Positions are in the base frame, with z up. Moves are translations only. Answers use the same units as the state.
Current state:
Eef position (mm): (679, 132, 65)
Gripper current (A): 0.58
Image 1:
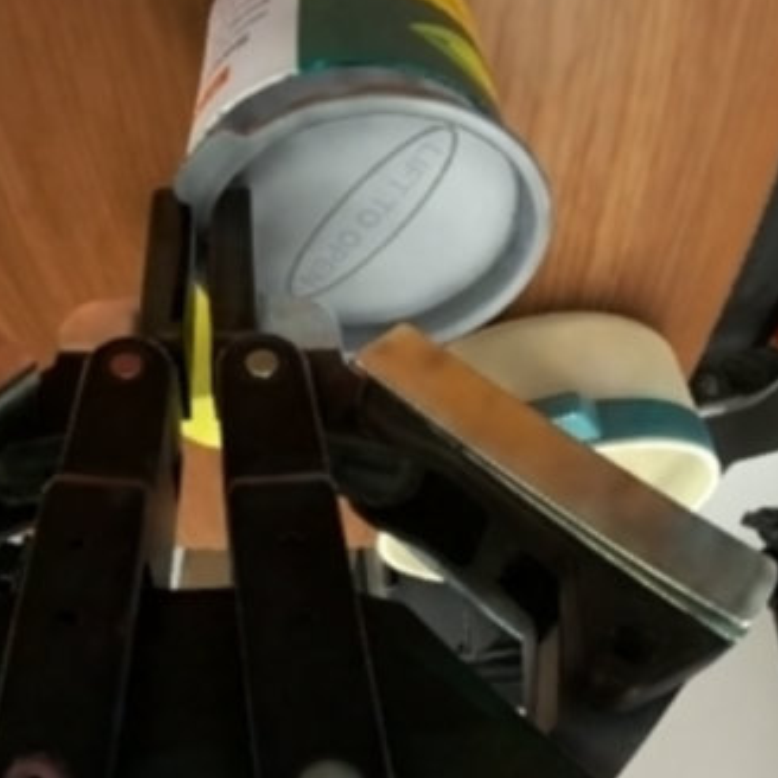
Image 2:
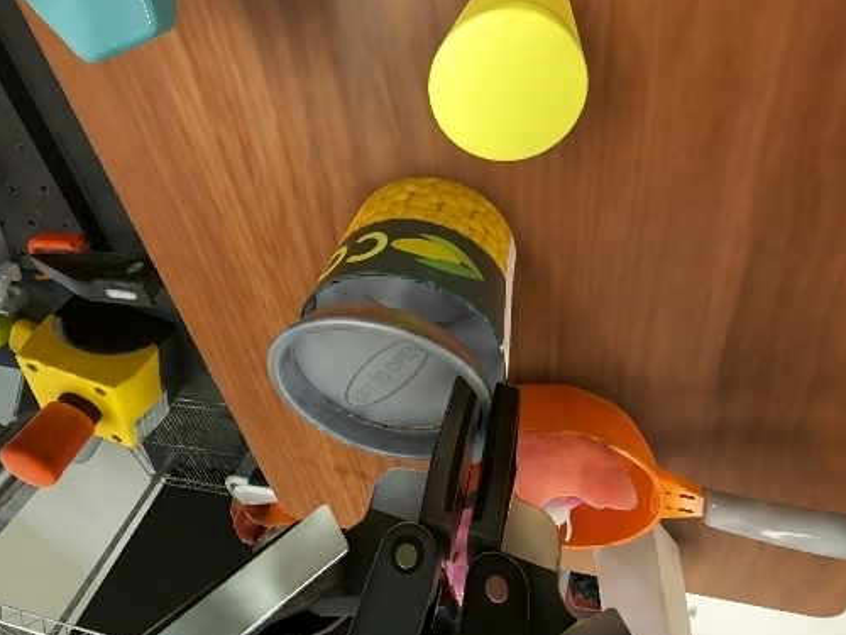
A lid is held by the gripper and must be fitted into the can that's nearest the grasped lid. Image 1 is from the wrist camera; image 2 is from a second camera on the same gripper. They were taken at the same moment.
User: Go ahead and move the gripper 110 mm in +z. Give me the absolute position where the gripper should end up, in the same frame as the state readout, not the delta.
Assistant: (679, 132, 175)
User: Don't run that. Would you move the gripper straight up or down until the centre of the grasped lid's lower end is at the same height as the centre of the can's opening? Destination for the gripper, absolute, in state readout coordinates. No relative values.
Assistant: (679, 132, 59)
